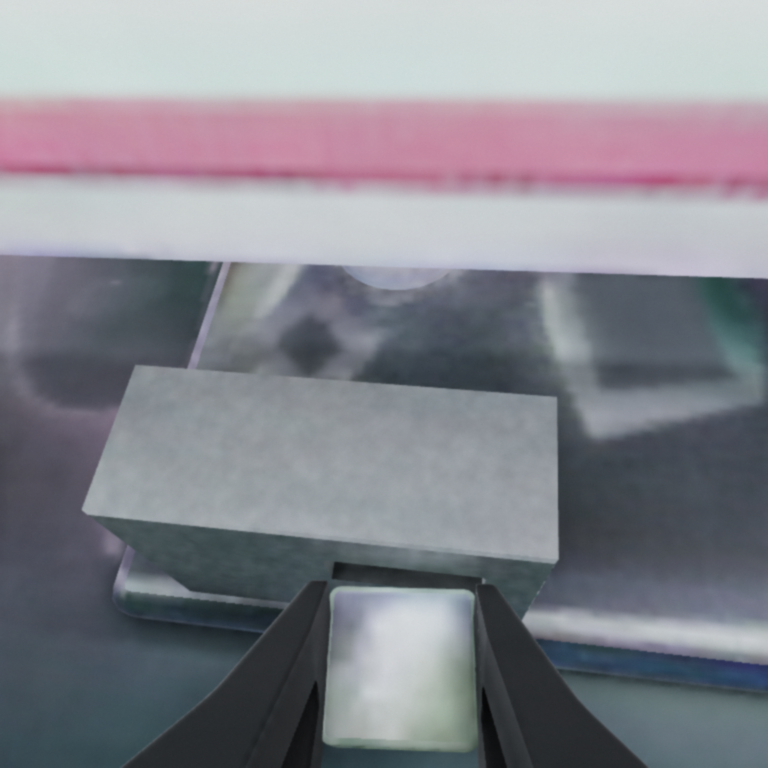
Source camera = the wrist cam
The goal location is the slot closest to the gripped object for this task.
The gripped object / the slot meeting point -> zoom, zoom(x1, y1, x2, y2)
zoom(270, 468, 570, 768)
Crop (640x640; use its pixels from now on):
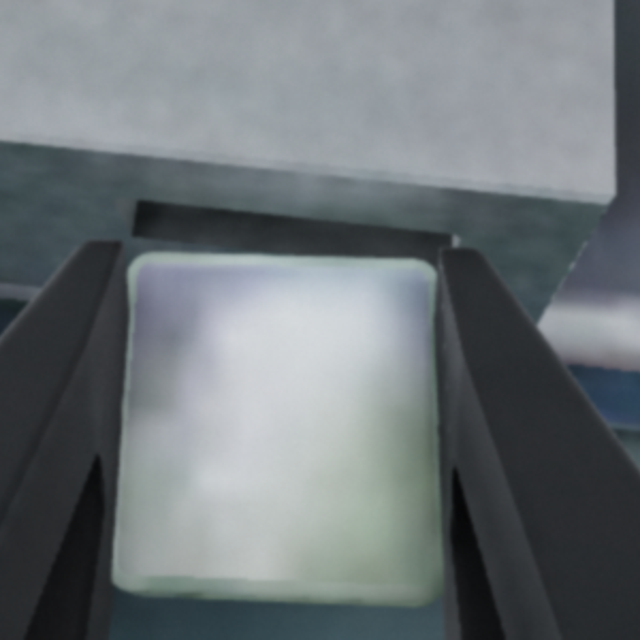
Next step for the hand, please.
Swing the gripped object's tail end 5° left, pivoting on its leading end. Move the gripped object 4.2 mm to the far side. Then guide it straight in.
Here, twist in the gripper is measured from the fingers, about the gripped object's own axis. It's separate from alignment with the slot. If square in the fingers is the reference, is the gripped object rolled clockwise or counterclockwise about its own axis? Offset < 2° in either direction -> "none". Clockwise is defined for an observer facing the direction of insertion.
none
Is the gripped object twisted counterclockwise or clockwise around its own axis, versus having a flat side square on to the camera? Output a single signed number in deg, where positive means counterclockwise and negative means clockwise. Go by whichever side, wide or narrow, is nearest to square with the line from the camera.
1
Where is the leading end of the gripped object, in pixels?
(283, 266)
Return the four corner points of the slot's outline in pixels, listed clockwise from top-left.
(110, 196), (461, 235), (450, 272), (131, 236)
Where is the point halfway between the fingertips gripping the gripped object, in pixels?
(281, 305)
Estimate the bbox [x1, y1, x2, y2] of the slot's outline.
[110, 196, 461, 272]
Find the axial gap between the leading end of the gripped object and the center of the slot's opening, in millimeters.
3.5
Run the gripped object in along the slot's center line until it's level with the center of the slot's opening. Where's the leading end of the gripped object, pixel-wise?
(288, 223)
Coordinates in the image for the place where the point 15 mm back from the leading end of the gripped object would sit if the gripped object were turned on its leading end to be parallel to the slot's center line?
(262, 468)
